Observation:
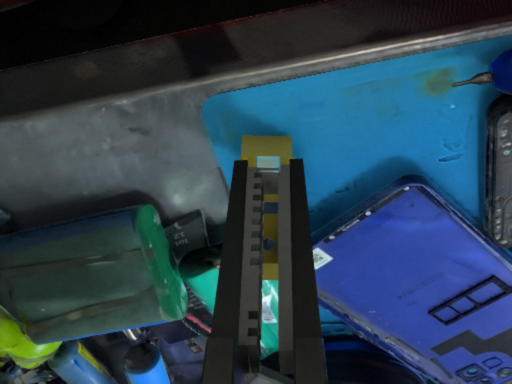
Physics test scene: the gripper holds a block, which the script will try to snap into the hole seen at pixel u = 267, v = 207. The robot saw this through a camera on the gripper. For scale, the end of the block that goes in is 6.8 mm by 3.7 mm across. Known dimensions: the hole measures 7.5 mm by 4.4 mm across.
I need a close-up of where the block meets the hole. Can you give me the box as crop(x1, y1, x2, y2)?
crop(190, 140, 340, 290)
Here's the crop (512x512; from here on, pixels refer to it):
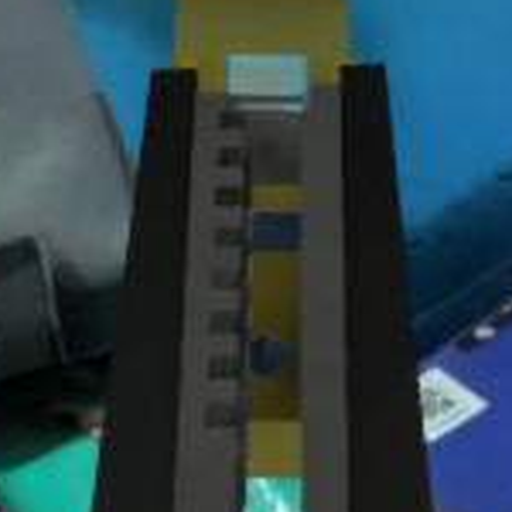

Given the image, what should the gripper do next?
Move the block 8 mm farther from the camera. Then push it straight in.

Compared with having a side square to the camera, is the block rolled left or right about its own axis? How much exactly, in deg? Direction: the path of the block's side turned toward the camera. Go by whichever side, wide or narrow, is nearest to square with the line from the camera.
1.3 degrees right
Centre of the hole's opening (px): [266, 231]
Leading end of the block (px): [273, 169]
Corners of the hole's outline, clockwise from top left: [226, 211], [306, 212], [306, 252], [225, 250]
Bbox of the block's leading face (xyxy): [233, 150, 312, 189]
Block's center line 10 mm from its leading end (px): [275, 95]
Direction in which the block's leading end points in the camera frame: [0.00, 0.57, 0.82]
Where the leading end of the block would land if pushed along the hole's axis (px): [265, 309]
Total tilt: 0.8 degrees
